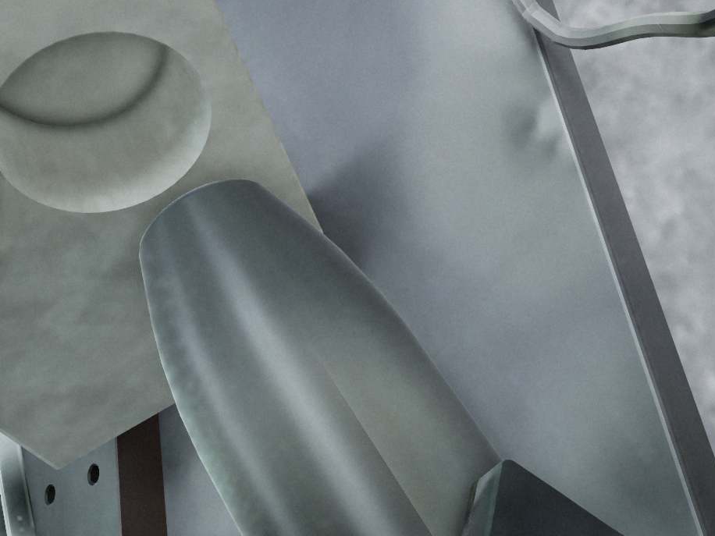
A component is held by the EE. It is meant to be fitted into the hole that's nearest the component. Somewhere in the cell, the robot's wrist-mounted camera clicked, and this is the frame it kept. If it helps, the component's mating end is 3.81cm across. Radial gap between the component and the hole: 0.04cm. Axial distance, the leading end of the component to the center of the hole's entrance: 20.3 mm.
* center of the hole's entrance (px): (106, 129)
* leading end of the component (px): (202, 221)
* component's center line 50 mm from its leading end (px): (350, 460)
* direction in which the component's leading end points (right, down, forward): [-0.55, -0.75, 0.36]
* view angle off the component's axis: 60 degrees
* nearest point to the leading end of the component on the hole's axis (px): (137, 198)
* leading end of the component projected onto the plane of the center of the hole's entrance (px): (169, 155)

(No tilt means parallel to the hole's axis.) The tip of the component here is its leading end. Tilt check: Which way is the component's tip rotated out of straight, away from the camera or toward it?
The tip is rotated 15° toward the camera.

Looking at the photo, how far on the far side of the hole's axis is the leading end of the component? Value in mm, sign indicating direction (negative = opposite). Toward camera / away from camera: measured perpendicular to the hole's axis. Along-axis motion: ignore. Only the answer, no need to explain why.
11

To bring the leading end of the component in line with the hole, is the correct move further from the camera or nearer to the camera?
nearer

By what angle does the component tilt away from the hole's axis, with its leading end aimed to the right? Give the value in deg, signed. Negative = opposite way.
-5

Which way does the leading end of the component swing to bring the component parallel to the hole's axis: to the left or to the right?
right
